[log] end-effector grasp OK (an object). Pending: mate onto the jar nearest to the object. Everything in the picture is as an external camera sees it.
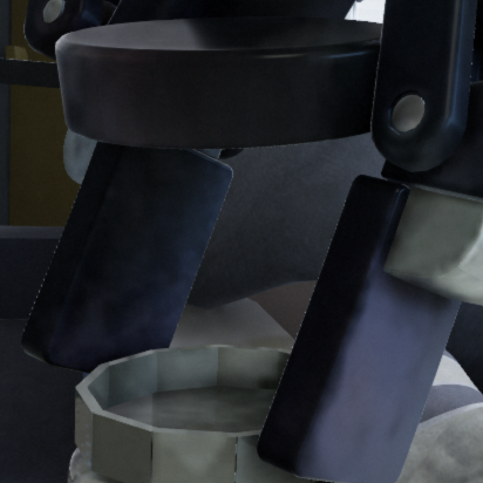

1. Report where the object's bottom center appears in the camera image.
(243, 114)
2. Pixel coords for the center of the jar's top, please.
(225, 384)
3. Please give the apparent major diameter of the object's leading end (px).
342 px
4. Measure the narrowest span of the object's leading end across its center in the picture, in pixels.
60 px
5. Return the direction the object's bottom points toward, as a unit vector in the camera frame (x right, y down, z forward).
[0.00, 0.95, 0.32]
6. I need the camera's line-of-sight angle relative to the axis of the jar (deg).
71°
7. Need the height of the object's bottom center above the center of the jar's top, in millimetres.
37.1 mm
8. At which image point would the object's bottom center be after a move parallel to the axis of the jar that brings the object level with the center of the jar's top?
(233, 377)
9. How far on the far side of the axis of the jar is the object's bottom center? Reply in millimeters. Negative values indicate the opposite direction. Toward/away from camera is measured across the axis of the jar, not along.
+3.1
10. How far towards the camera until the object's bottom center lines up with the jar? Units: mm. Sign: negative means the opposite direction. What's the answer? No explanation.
+3.1
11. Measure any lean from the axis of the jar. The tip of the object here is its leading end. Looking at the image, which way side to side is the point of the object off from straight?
Right
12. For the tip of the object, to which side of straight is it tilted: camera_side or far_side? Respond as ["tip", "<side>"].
["tip", "far_side"]
